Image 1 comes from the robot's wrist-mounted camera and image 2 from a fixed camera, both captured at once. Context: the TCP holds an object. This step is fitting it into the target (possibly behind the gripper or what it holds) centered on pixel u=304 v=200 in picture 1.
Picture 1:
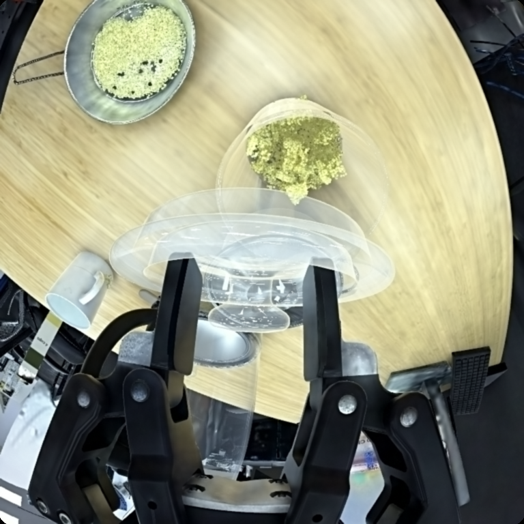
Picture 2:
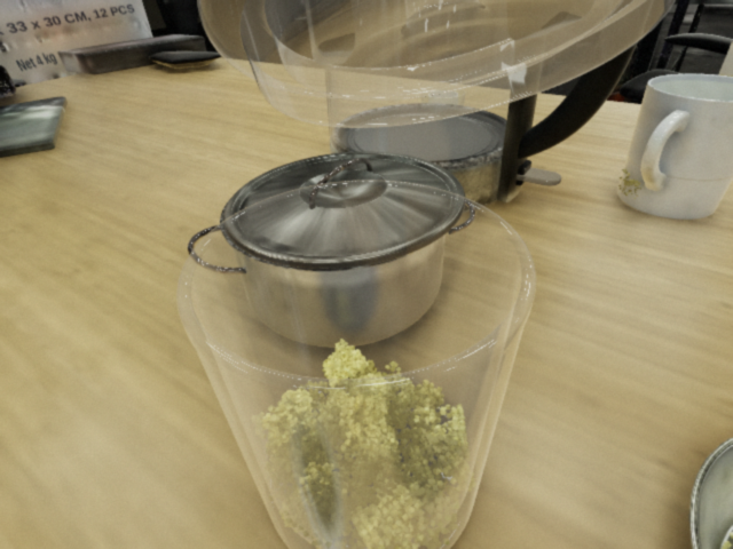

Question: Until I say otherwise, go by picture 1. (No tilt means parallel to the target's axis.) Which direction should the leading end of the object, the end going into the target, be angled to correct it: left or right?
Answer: left
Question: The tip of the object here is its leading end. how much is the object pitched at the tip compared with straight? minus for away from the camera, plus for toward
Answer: +32°
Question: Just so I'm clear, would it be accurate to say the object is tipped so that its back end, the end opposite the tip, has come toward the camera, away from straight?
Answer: No
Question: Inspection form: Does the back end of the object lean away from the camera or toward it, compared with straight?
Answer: The back end leans 32° away from the camera.
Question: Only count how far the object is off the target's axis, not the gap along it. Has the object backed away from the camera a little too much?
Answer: No
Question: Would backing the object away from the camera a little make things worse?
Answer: No
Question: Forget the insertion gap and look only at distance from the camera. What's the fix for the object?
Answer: Move it away from the camera.
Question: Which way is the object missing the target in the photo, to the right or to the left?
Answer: It's missing it to the left.
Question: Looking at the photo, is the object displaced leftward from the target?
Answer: Yes
